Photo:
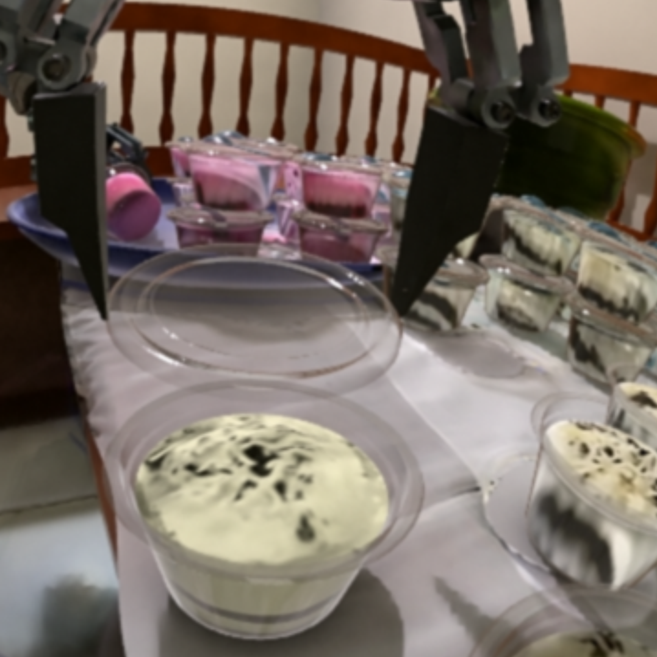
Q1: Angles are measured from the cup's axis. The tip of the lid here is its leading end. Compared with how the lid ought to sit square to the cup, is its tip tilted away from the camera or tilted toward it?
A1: Away from the camera
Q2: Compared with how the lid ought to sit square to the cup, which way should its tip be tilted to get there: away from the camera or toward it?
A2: Toward it
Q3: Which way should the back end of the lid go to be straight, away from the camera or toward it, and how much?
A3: Away from the camera, 9 degrees.
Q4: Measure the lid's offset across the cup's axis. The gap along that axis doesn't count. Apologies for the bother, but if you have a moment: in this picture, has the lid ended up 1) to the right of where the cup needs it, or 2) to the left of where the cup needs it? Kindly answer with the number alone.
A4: 2
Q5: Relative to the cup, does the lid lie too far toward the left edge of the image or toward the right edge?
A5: It lies too far toward the left edge.
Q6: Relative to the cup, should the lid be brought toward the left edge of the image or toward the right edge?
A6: It should be brought toward the right edge.
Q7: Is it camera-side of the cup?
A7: No.
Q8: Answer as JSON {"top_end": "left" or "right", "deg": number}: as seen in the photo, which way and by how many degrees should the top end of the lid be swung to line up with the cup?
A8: {"top_end": "left", "deg": 2}
